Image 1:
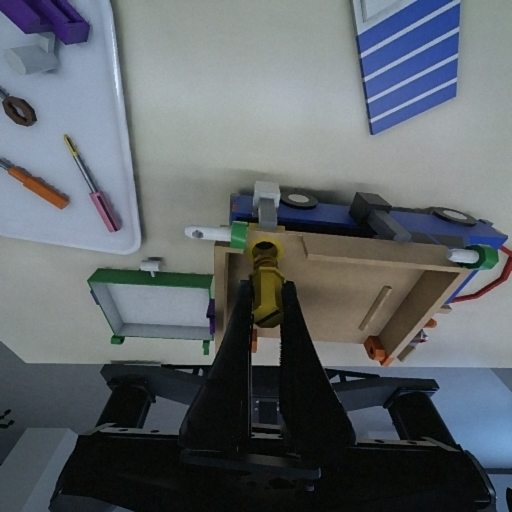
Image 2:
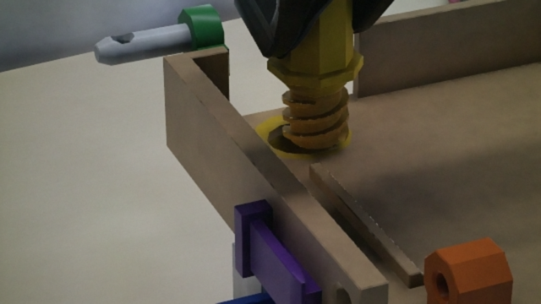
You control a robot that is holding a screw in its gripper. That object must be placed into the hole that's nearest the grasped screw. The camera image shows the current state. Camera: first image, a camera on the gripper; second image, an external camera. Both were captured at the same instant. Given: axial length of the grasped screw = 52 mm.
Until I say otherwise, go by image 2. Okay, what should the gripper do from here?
Move the screw 3.6 mm to the left and 5.2 mm away from the viewer. Then guide it straight in.
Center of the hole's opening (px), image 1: (264,253)
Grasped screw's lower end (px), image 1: (265,261)
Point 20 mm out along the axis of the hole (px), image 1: (265,270)
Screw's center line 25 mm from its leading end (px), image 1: (266,284)
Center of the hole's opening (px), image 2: (302,135)
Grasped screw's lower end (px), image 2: (315,137)
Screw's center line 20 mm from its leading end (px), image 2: (315,71)
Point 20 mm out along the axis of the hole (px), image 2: (302,71)
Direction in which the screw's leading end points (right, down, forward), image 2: [0.02, 0.88, 0.48]
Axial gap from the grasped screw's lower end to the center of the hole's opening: 2.3 mm
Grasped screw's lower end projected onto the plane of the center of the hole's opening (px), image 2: (315,144)
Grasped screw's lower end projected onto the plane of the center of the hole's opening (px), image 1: (265,260)
